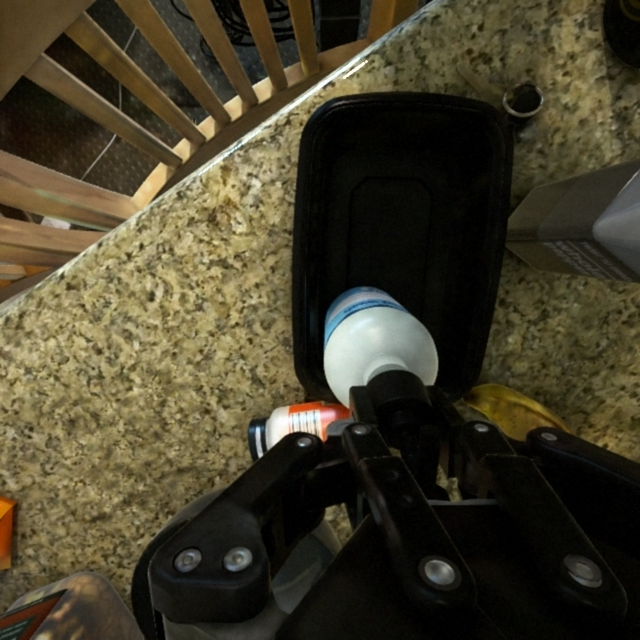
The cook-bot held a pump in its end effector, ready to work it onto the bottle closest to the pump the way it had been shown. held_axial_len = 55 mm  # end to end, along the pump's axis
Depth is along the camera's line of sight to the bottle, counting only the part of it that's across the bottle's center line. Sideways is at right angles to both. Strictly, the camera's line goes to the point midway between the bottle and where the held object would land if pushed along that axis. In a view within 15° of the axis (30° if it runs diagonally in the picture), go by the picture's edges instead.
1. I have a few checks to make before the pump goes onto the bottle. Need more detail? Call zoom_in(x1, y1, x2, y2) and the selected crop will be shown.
zoom_in(270, 320, 490, 540)
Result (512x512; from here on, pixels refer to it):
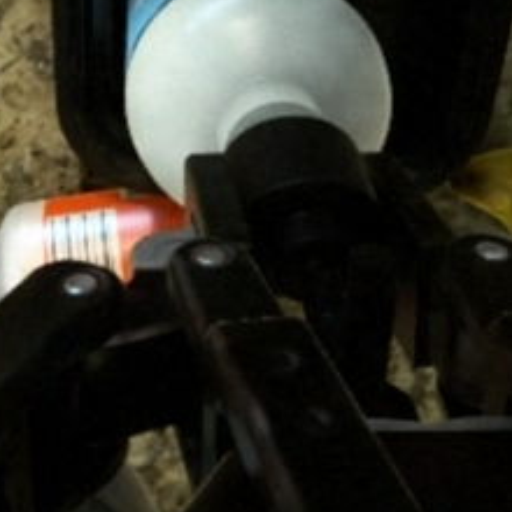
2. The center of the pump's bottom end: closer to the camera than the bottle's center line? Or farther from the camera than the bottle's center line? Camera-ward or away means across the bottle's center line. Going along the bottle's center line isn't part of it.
Closer
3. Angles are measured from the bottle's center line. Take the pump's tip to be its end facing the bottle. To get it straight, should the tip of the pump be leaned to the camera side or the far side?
Lean it 16° to the far side.
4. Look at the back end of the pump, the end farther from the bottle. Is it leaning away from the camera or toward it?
Away
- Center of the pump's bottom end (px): (288, 172)
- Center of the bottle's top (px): (280, 155)
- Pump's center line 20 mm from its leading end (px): (309, 248)
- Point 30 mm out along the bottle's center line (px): (309, 219)
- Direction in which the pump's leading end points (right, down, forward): [-0.01, -0.48, 0.88]
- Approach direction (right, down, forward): [0.02, -0.20, 0.98]
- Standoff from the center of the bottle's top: 17.2 mm
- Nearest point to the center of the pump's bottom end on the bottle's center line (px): (295, 189)
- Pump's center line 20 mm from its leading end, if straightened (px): (309, 218)
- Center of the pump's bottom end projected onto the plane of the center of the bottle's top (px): (273, 139)
